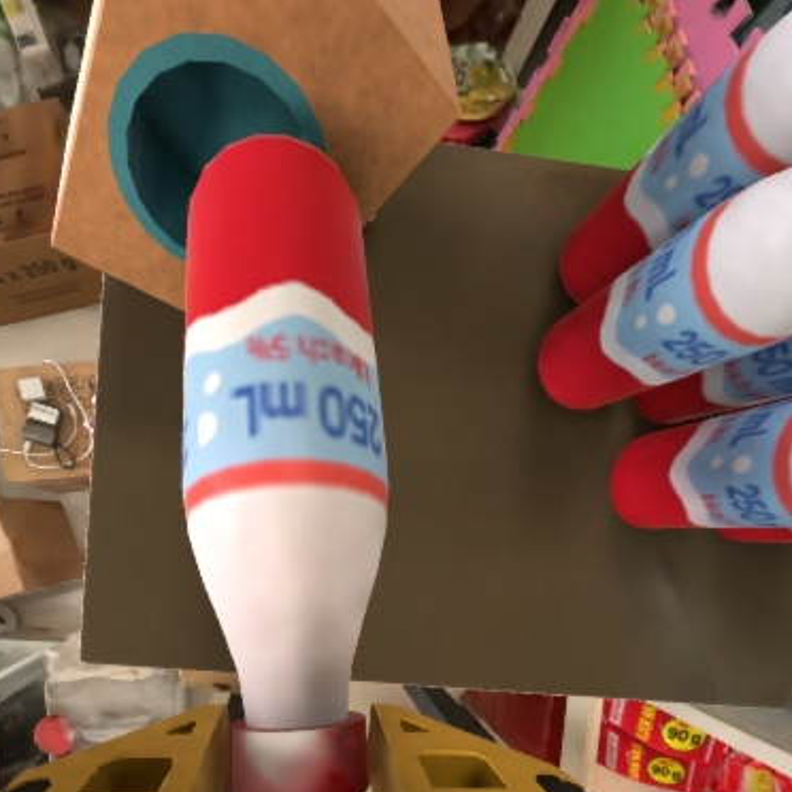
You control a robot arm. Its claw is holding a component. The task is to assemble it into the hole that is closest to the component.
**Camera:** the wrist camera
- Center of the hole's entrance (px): [224, 183]
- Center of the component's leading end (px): [275, 225]
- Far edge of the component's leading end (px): [271, 292]
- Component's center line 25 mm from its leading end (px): [278, 301]
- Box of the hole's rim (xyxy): [126, 60, 313, 264]
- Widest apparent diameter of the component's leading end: 166 px
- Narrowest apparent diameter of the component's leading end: 158 px
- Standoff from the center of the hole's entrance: 7.8 mm
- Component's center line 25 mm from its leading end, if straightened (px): [277, 299]
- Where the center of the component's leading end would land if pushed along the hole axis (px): [274, 204]
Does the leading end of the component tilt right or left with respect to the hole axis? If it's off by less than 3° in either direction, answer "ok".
ok
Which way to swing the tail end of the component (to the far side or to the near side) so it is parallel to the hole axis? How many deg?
1.0° to the near side
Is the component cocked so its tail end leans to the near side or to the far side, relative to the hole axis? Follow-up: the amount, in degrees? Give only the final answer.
1.0° to the far side
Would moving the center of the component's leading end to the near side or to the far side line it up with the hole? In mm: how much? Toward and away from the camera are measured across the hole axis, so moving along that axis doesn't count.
3.8 mm to the near side
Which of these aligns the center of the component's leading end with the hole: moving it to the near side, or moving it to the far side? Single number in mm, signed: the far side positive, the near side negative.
-3.8
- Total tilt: 1.3°
